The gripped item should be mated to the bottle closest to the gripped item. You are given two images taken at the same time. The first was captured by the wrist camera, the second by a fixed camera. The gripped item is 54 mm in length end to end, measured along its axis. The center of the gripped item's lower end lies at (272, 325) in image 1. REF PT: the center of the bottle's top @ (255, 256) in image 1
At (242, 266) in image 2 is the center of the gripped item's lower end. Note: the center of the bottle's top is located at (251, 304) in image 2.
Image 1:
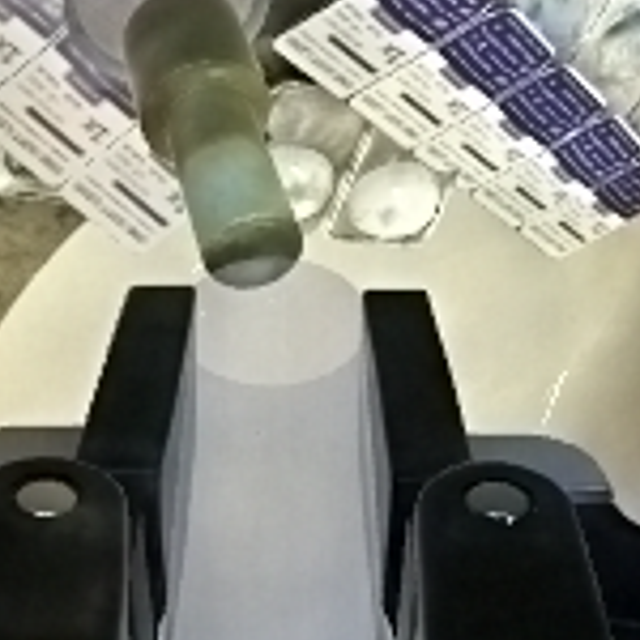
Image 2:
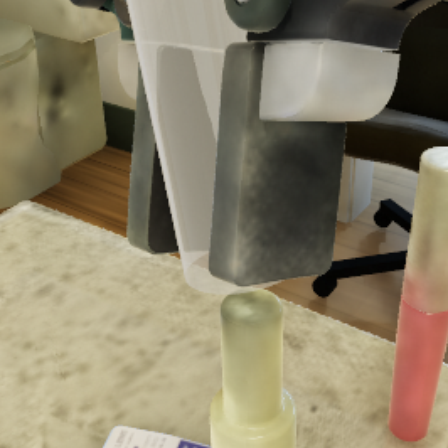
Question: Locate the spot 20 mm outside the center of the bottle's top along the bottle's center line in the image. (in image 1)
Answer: (299, 382)
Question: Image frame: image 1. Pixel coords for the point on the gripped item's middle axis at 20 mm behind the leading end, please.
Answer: (273, 467)
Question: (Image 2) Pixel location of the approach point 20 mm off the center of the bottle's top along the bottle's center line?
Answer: (250, 214)
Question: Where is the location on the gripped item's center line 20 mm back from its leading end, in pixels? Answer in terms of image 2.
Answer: (224, 162)
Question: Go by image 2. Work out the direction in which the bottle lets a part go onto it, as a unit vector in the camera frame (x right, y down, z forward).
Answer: [0.00, 0.86, 0.52]
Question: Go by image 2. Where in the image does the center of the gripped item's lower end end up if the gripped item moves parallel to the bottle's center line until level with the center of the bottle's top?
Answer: (243, 307)
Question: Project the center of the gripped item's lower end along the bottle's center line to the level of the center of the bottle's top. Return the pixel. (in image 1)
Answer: (253, 268)
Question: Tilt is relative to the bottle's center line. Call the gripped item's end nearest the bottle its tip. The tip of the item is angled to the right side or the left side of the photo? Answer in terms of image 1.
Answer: It is angled to the right side.
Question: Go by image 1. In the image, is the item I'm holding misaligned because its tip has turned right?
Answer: Yes
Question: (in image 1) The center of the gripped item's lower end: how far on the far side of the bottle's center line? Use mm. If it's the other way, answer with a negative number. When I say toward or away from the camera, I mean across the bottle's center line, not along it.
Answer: 1.7
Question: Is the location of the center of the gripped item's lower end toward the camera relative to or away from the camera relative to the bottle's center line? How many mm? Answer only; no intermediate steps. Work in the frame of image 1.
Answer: away, 1.7 mm
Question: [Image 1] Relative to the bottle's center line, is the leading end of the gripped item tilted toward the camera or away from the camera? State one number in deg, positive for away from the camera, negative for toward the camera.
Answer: 3
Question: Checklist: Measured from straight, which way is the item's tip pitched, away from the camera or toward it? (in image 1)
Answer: The tip is pitched 3° away from the camera.
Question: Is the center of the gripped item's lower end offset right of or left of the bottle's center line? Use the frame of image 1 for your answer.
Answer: left
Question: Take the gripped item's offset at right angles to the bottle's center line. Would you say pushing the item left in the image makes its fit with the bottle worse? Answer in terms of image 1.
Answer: Yes
